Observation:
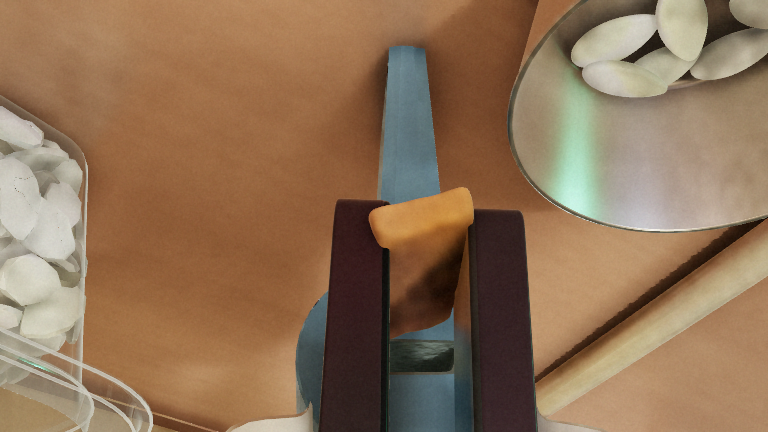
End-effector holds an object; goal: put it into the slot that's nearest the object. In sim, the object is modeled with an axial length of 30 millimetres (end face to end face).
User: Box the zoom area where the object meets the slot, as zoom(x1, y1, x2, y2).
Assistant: zoom(250, 110, 550, 410)
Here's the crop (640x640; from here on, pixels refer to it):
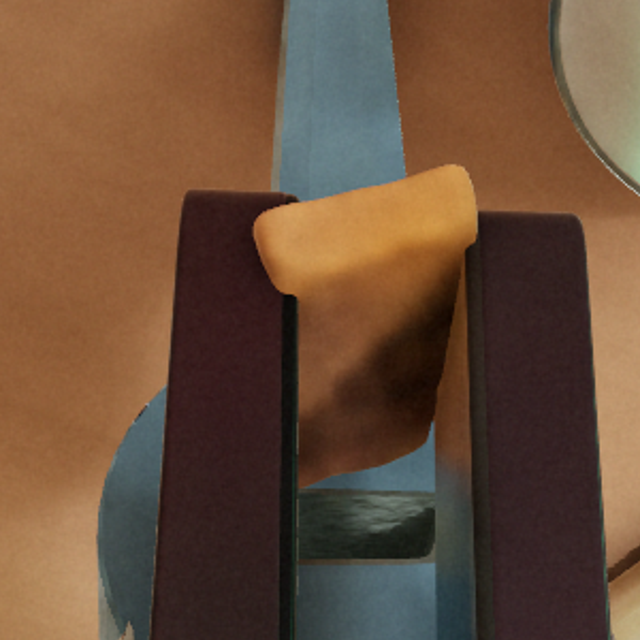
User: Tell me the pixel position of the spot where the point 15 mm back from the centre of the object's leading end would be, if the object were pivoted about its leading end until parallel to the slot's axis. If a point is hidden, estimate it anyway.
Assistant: (363, 329)
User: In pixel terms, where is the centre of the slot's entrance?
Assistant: (353, 527)
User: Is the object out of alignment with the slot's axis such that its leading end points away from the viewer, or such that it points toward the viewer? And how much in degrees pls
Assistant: 4 degrees away
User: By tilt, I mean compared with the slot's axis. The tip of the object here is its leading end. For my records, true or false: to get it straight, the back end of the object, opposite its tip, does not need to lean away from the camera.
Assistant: False
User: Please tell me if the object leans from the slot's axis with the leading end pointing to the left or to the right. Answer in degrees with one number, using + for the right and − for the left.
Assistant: +1
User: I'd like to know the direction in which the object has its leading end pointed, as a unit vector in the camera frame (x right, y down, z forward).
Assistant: [-0.04, 0.55, 0.83]
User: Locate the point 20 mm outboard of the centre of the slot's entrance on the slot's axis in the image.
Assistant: (382, 377)
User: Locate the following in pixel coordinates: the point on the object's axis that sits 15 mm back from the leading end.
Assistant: (355, 345)
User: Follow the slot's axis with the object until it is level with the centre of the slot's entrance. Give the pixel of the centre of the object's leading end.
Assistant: (324, 551)
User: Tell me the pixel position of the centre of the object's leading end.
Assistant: (341, 456)
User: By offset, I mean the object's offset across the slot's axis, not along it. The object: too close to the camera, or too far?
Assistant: Too close
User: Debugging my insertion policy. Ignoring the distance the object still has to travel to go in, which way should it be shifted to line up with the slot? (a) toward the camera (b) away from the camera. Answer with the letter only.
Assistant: b
